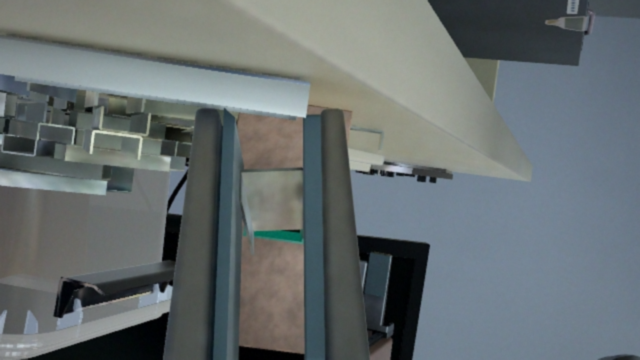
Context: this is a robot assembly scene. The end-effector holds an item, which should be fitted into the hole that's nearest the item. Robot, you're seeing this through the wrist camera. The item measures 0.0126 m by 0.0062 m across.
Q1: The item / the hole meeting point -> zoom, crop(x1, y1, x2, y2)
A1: crop(150, 100, 410, 360)
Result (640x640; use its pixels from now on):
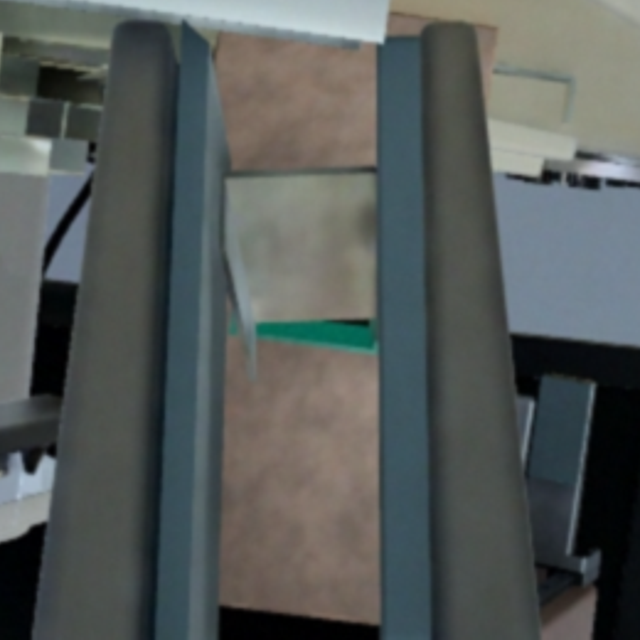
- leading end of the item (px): (316, 345)
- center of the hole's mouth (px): (311, 304)
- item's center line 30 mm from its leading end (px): (303, 231)
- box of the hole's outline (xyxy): [238, 258, 384, 349]
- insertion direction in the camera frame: [-0.05, -0.03, 1.00]

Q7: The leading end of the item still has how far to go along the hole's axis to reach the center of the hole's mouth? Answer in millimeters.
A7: Unclear from nearly end-on: probably 0 to 18 mm. A look from the side would settle it.
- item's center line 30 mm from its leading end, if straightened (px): (315, 391)
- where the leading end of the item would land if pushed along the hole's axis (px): (317, 332)

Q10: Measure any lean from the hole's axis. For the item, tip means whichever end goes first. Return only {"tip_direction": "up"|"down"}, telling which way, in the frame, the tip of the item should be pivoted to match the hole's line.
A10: {"tip_direction": "up"}

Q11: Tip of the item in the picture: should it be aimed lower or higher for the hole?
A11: higher

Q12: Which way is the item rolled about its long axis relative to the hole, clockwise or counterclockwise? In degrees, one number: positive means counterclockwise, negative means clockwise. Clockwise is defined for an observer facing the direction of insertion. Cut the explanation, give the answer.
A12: 10

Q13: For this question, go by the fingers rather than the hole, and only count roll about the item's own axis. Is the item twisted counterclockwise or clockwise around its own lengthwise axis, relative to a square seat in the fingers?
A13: counterclockwise

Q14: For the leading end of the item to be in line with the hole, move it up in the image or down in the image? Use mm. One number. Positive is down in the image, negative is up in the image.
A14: -3

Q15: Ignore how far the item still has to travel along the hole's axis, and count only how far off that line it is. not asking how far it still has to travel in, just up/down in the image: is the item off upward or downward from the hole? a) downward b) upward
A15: a

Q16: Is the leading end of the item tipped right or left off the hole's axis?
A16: right

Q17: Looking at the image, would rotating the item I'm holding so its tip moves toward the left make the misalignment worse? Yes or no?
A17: No
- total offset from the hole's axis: 3 mm
